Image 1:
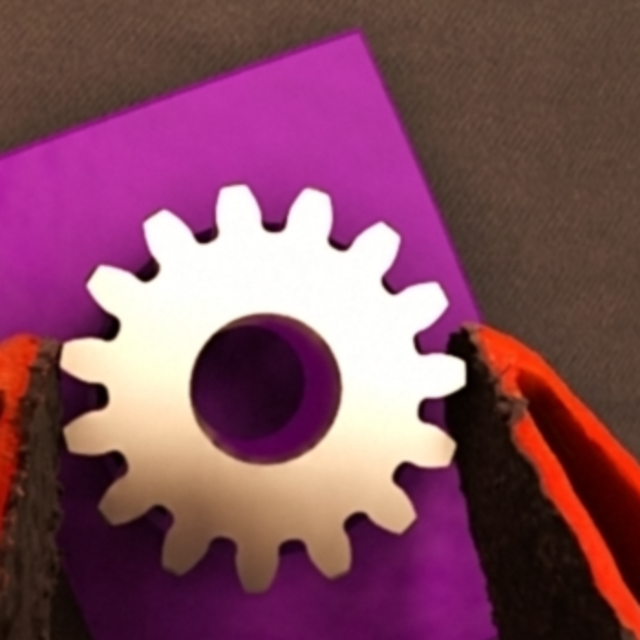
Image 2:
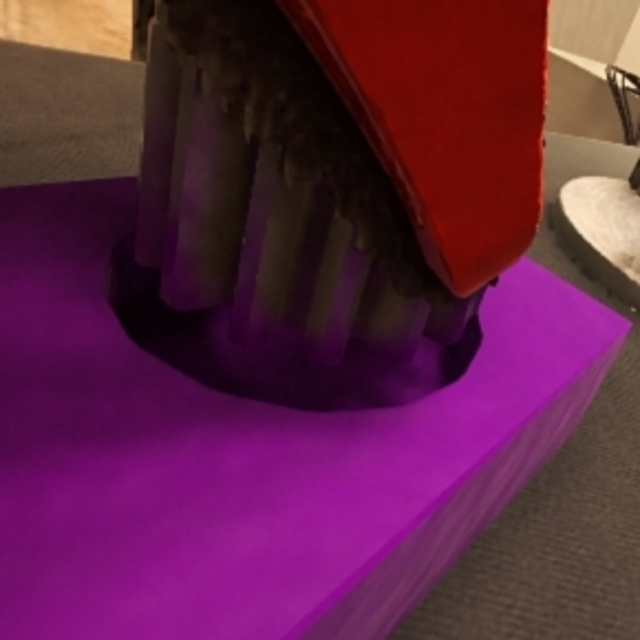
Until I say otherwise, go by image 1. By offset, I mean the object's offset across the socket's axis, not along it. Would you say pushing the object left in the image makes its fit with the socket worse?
Yes
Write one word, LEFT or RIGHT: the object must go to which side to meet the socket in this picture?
RIGHT
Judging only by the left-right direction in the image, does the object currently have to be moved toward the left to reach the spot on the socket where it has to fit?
No
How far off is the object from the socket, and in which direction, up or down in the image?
1 mm up
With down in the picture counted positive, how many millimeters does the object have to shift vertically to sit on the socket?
1 mm
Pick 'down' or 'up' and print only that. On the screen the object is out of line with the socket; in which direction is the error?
up
